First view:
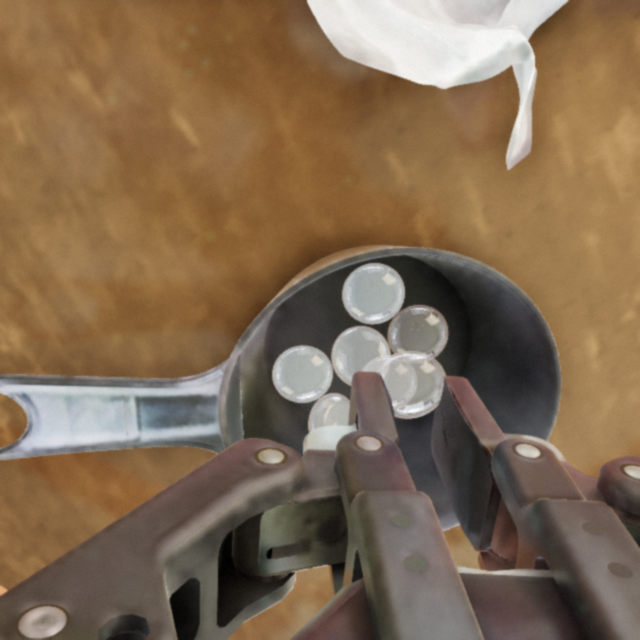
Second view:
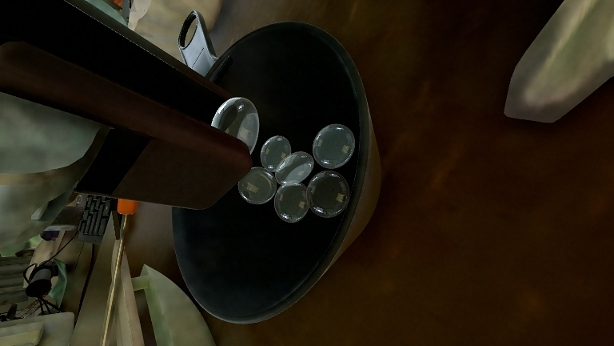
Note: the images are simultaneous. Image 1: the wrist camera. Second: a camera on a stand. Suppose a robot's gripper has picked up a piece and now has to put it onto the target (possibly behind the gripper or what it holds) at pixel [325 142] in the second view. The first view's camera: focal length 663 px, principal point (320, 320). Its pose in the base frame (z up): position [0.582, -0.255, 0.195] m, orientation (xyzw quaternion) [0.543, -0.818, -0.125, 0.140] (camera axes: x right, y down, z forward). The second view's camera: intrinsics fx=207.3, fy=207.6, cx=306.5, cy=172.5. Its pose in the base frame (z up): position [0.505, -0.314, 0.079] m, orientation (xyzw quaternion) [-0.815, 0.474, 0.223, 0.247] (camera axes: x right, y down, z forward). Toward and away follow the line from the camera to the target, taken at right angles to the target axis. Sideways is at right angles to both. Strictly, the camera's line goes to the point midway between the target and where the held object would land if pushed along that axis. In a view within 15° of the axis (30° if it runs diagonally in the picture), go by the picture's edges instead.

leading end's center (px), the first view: (406, 377)
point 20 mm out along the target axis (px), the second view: (293, 123)
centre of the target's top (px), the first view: (376, 300)
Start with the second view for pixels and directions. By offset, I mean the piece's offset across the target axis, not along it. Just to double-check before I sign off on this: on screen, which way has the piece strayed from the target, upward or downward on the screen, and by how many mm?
Downward, 9.6 mm
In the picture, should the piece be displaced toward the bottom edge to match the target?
No
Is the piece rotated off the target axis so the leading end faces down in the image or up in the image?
up
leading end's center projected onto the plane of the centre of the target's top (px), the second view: (312, 162)
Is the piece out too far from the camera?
Yes
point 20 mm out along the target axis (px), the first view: (389, 324)
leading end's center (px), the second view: (246, 135)
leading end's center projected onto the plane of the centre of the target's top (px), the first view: (383, 329)
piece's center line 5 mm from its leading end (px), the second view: (229, 130)
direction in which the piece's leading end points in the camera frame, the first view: [-0.01, -0.51, 0.86]
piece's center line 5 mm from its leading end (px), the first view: (409, 388)
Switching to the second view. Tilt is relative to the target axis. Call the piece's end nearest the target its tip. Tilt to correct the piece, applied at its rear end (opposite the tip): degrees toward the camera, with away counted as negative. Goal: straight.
7.9°
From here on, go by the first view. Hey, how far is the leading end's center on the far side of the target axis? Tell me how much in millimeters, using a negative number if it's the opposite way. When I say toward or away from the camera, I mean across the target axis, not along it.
+9.5
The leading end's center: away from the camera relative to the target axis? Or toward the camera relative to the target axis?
away
